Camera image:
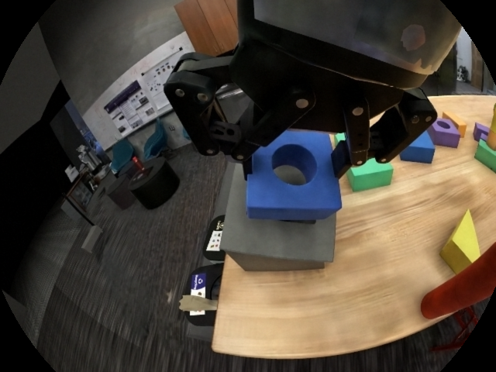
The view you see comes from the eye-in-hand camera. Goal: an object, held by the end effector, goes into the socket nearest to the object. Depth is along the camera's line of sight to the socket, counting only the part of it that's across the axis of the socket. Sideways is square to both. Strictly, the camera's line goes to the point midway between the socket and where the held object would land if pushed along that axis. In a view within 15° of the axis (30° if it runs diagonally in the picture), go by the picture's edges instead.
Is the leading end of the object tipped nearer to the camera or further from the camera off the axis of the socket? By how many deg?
nearer, 2 degrees
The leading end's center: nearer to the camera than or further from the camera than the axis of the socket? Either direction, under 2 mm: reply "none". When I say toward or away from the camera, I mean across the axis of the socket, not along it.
nearer
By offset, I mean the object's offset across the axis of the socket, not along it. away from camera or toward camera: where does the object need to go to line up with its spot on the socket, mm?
away from camera, 4.9 mm
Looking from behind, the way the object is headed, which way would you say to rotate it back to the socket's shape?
Clockwise.
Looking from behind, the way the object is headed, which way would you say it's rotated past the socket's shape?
Counterclockwise.
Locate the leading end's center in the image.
(287, 182)
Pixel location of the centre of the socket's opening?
(285, 187)
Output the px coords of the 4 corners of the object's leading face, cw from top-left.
(250, 149), (318, 152), (326, 220), (247, 219)
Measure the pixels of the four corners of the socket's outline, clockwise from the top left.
(255, 153), (317, 162), (315, 224), (245, 216)
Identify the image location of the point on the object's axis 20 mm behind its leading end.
(290, 173)
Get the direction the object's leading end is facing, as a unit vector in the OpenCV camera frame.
[0.03, 0.39, 0.92]
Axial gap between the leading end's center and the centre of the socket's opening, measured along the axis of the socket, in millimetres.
Unclear at this size: probably 15 to 37 mm. A closer look would settle it.
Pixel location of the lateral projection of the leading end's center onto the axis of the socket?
(288, 178)
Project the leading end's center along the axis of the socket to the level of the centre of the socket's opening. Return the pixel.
(283, 191)
